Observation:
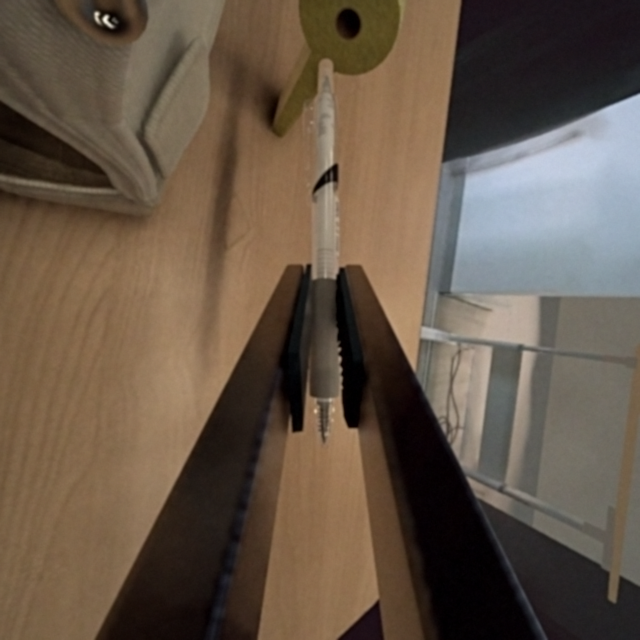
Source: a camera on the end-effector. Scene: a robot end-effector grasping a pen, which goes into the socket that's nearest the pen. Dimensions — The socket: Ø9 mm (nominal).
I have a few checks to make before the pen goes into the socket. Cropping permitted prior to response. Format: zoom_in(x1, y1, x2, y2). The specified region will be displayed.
zoom_in(250, 0, 420, 170)
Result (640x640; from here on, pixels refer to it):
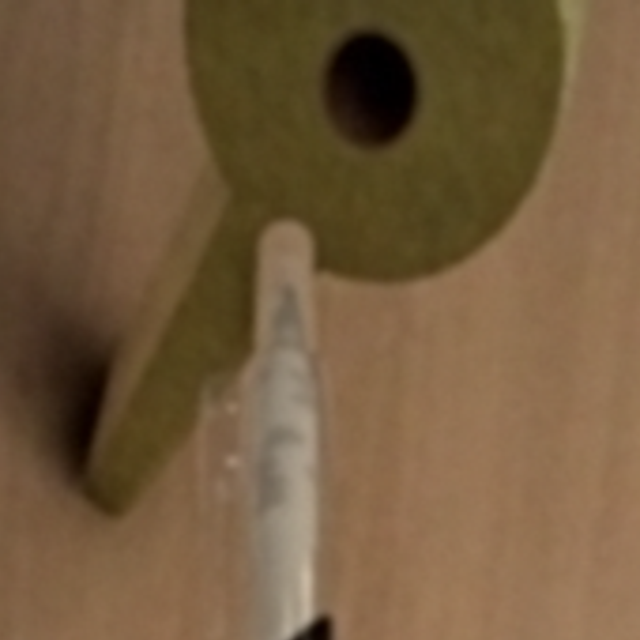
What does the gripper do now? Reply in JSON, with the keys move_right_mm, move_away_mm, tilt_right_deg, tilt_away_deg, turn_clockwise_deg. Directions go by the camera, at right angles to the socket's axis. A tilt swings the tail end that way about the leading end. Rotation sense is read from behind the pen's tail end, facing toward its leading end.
{"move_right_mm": 4.8, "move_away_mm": -9.2, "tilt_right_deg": -12, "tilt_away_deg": 3, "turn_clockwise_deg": 0}
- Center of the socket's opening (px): (370, 91)
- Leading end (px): (285, 246)
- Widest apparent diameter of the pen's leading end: 56 px
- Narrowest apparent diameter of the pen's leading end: 53 px
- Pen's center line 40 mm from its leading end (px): (285, 600)
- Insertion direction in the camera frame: [0.22, -0.97, 0.08]
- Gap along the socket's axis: 9 mm
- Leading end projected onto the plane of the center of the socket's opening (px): (303, 170)
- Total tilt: 12 degrees
